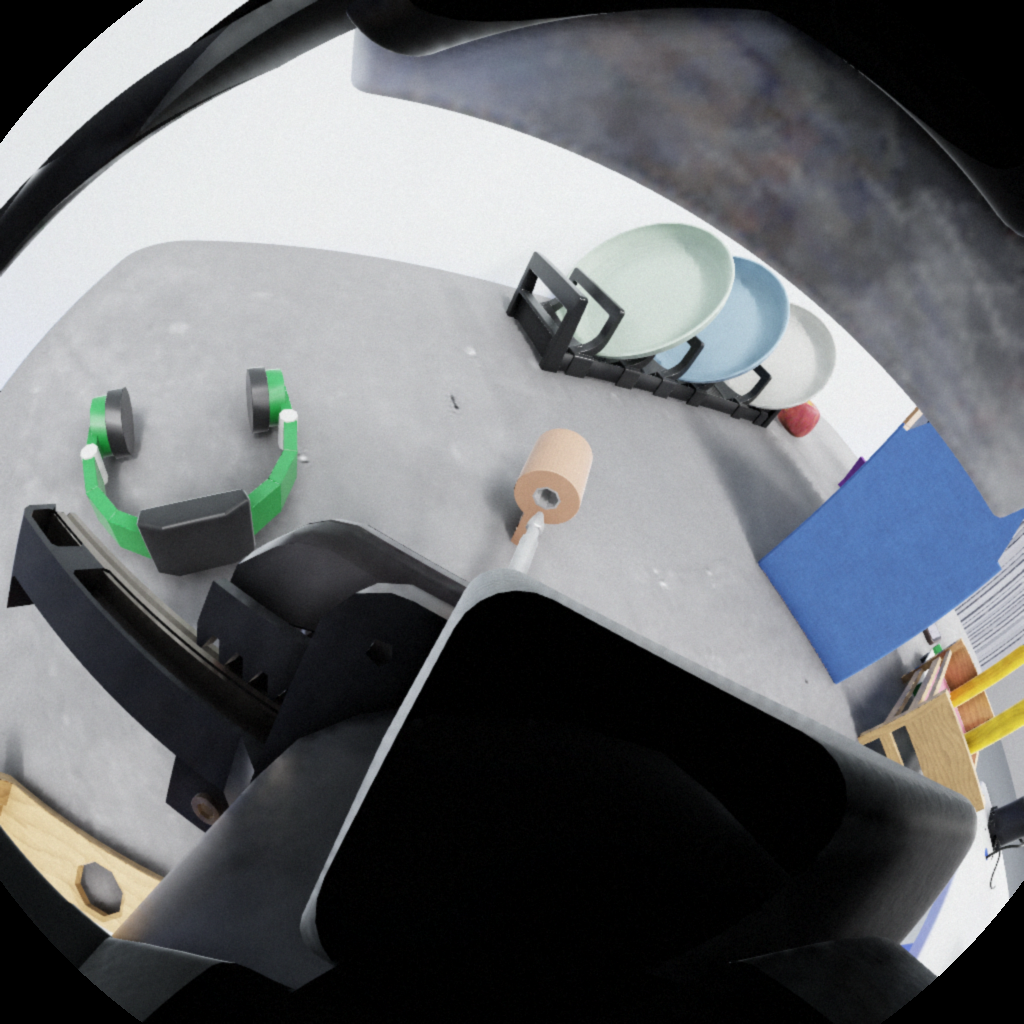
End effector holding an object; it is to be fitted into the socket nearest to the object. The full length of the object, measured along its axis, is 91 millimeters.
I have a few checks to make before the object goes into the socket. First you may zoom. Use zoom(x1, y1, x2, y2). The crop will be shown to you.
zoom(490, 460, 600, 570)
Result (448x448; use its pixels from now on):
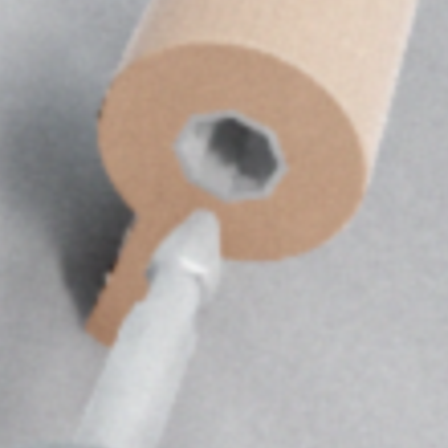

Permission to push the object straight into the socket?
No. Shift the object 2.5 mm away from the camera. Then guide it straight in.
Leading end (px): (205, 218)
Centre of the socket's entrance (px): (230, 157)
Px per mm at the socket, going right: 8.8
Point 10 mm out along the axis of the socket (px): (209, 212)

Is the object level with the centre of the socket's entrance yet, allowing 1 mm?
No
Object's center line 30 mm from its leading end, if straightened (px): (128, 416)
